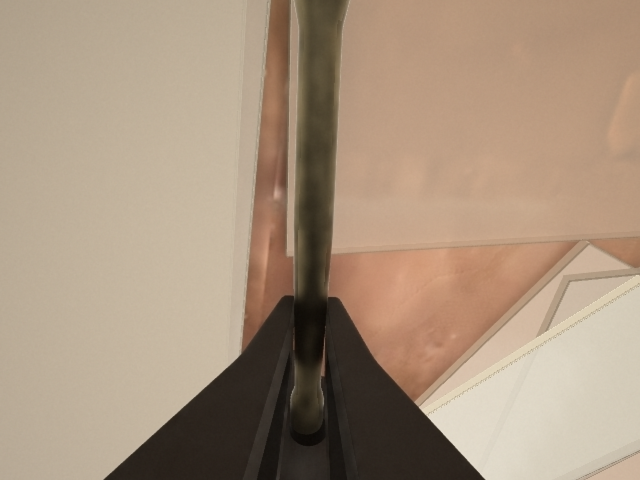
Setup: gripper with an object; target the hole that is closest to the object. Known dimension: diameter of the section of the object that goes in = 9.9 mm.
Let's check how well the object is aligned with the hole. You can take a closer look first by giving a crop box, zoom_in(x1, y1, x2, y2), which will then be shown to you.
zoom_in(210, 290, 390, 470)
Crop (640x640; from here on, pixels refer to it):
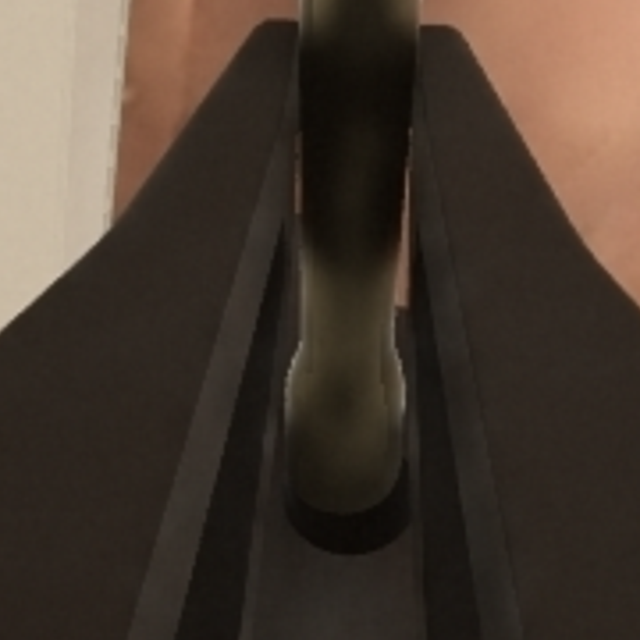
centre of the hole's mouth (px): [349, 490]
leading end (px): [342, 470]
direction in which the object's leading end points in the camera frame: [-0.04, 0.93, 0.37]
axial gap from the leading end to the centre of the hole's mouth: 5.0 mm
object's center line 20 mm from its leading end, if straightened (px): [355, 308]
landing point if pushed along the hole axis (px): [339, 507]
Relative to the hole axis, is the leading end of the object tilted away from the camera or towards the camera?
towards
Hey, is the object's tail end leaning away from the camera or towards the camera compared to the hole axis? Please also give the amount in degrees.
7.0° away
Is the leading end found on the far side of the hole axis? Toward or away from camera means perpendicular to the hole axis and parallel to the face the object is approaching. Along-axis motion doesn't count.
no
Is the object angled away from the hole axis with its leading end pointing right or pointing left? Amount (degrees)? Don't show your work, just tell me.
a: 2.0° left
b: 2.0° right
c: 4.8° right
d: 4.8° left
b
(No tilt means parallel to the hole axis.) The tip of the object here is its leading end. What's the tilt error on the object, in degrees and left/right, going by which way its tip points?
2.0° right
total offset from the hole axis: 1.9 mm
